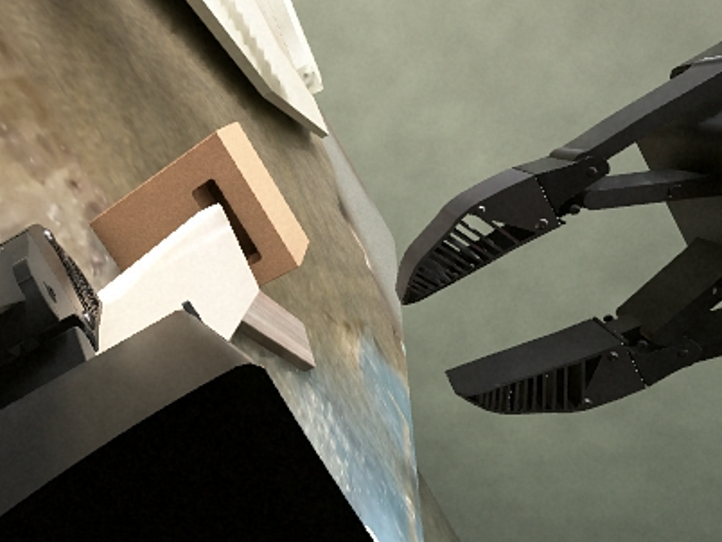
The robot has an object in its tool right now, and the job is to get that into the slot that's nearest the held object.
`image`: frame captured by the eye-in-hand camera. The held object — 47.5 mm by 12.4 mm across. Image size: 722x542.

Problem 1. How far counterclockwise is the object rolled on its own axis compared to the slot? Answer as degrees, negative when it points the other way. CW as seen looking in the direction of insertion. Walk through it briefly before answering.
Across its leading end, its midline runs from (208, 207) to (249, 295)
Matched to the slot, that would run from (203, 210) to (255, 293)
So it's rolled about 8° clockwise
Answer: -8

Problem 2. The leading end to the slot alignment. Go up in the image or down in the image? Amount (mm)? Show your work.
Leading end at (229, 252), slot at (226, 225)
Gap along the axis ≈ 25.7 mm
Pushed straight in, it lands at (241, 237)
Its miss has a component of 10.5 px down in the image
Scale that way ≈ 1.86 px/mm
Offset = 10.5 / 1.86 = 5.6 mm
Answer: Up, 5.6 mm

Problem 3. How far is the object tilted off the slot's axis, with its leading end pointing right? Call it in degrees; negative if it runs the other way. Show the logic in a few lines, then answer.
Leading end at (229, 252)
50 mm back along its center line: (193, 294)
If it were straight, that would be at (200, 291)
The difference has a component of 6.8 px left
At about 2.41 px/mm, that's 6.8 / 2.41 = 2.8 mm
Its tail end leans asin(2.8 / 50) = 3° that way, so its leading end points right
Answer: 3

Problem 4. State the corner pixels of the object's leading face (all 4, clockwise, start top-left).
(197, 212), (220, 202), (260, 292), (238, 299)

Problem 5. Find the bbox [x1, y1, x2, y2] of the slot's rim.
[190, 177, 263, 271]

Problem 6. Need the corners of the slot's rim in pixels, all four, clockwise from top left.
(190, 192), (212, 177), (263, 258), (240, 271)
